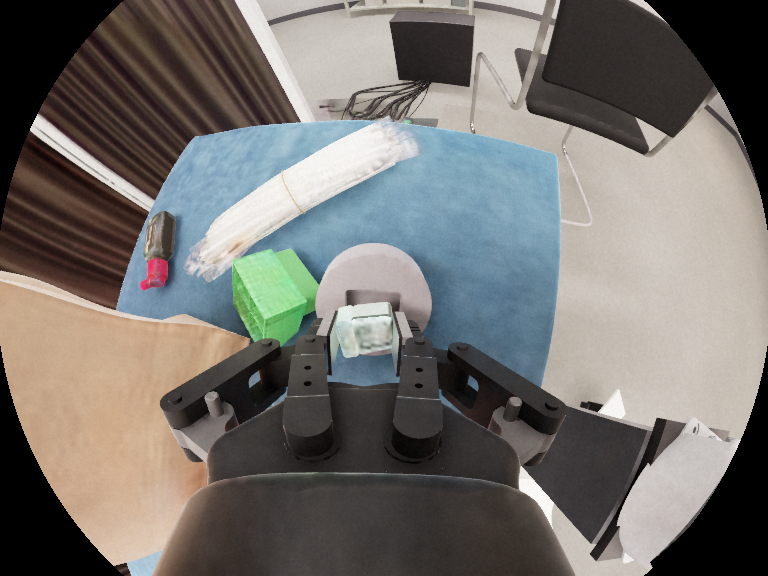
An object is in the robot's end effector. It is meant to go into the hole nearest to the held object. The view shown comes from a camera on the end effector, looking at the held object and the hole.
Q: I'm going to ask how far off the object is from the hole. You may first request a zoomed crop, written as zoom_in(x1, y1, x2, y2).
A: zoom_in(320, 270, 430, 380)
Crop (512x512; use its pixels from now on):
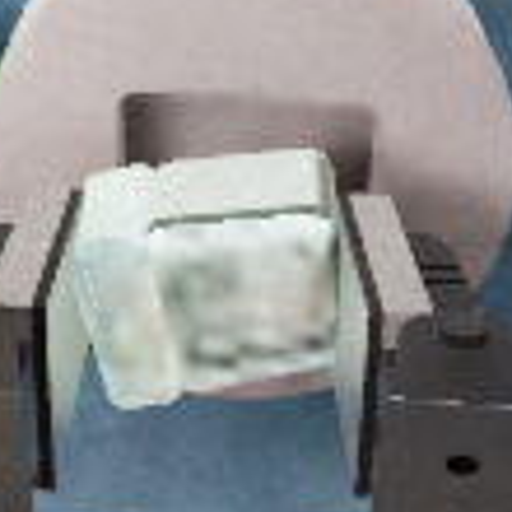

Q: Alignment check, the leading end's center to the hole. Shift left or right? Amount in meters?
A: right, 0.0044 m

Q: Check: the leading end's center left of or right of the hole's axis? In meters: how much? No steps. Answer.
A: left, 0.0044 m
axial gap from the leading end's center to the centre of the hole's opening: 0.0125 m
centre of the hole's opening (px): (250, 187)

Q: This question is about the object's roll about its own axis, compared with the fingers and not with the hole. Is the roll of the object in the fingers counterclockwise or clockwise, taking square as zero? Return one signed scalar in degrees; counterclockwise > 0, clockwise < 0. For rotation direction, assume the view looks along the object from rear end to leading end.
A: 12

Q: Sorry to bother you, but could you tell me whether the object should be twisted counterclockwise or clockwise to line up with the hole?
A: Clockwise

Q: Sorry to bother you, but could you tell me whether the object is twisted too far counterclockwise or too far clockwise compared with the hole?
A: Counterclockwise
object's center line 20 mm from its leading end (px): (217, 312)
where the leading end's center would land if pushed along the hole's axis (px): (219, 188)
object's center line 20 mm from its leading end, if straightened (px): (216, 321)

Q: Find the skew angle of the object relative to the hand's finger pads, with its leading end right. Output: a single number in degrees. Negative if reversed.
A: 0
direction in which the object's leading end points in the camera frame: [-0.05, -0.36, 0.93]

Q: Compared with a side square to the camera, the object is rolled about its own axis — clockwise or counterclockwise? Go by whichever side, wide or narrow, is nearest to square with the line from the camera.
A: counterclockwise
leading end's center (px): (218, 234)
